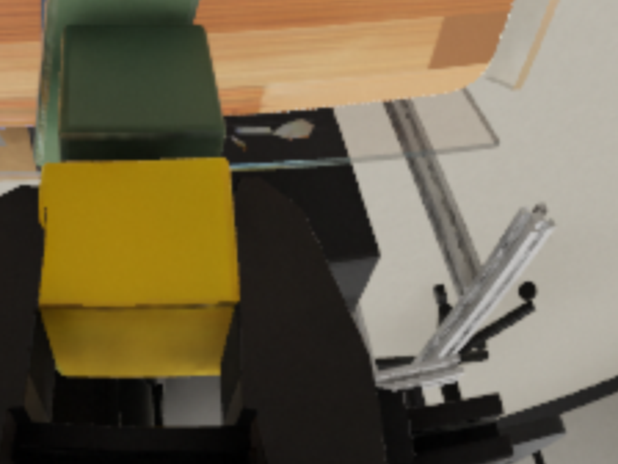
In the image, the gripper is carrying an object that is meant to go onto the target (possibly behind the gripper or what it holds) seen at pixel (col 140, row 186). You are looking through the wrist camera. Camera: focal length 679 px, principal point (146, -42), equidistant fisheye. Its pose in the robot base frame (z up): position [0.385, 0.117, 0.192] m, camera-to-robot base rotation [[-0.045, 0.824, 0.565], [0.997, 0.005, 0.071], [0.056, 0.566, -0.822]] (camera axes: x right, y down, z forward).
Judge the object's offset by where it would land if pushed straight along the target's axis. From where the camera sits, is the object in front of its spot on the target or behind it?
in front
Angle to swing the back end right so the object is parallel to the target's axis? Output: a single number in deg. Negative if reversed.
4
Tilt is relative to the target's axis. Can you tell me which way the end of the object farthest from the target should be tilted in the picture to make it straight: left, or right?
Right
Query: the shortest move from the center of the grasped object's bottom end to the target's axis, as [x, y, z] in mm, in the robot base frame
[1.9, 0.2, 0.0]
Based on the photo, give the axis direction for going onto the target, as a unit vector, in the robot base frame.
[0.00, 0.00, -1.00]
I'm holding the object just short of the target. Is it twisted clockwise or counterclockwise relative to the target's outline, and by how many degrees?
Counterclockwise, 6 degrees.
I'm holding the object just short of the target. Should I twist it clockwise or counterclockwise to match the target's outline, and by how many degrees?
Clockwise, 6 degrees.
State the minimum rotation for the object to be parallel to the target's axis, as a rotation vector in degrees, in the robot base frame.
[-4, 0, 0]
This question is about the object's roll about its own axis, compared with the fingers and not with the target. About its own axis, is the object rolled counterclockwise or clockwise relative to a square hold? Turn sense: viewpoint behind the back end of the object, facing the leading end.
Counterclockwise
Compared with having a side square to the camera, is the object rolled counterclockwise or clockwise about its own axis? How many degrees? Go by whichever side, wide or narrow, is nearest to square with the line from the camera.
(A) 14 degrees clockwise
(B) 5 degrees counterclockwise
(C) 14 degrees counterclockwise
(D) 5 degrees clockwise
B
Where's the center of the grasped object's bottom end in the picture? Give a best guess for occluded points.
(141, 209)
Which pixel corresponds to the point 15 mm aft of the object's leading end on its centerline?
(139, 284)
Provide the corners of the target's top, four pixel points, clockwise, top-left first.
(57, 133), (228, 131), (208, 227), (64, 230)
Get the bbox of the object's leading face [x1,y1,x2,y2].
[41, 153, 229, 251]
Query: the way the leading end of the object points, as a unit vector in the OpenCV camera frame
[0.01, -0.57, 0.82]
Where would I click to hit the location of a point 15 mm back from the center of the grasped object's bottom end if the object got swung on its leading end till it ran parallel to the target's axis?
(146, 284)
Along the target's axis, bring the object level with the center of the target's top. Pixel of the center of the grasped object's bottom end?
(139, 179)
